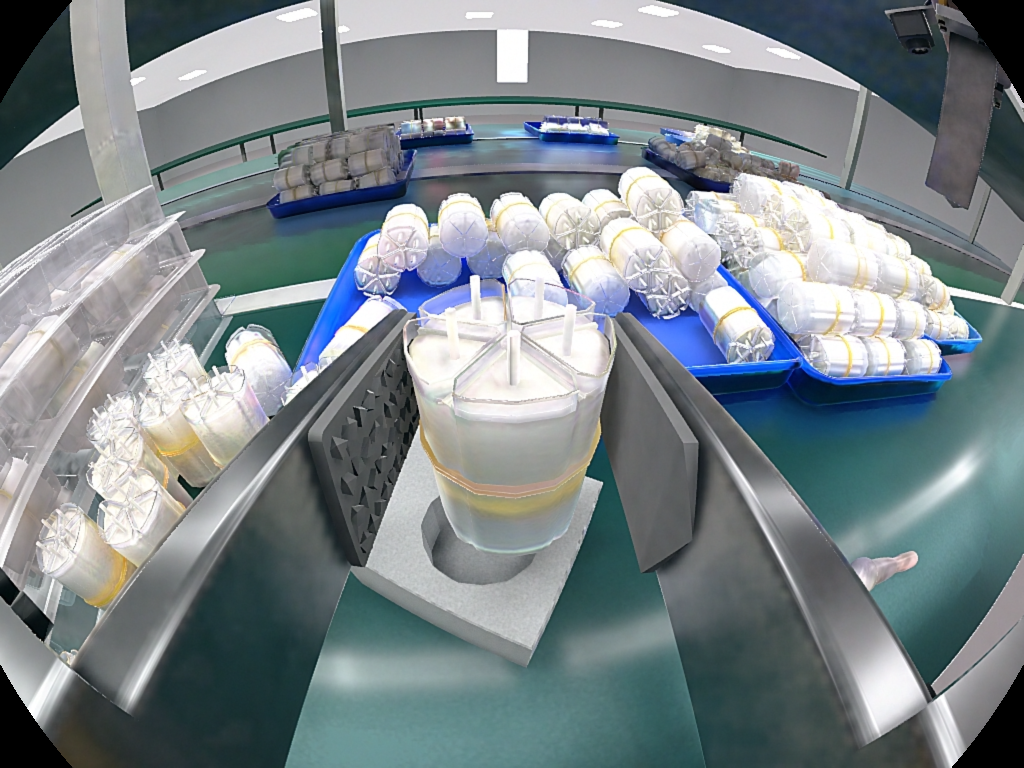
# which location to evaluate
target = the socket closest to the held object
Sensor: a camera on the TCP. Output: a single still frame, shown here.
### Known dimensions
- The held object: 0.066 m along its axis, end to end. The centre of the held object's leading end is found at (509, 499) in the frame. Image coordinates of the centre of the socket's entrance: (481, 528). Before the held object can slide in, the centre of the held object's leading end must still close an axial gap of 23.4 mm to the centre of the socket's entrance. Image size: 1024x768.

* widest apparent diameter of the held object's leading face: 130 px
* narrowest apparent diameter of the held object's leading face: 109 px
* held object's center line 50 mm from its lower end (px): (509, 365)
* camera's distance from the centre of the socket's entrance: 14.0 cm
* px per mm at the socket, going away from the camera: 2.6
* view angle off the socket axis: 27°
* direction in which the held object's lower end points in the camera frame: [0.00, 0.74, 0.67]
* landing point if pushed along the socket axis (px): (509, 534)
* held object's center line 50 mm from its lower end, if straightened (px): (510, 366)

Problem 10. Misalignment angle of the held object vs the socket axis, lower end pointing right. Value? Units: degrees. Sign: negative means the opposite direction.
0

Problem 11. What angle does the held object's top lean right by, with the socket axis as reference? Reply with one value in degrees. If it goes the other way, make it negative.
0

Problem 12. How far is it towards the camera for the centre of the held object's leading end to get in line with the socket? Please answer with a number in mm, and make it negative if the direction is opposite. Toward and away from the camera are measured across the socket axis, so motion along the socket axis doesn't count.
-3

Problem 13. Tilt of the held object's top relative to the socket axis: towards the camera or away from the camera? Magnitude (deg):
away, 1°
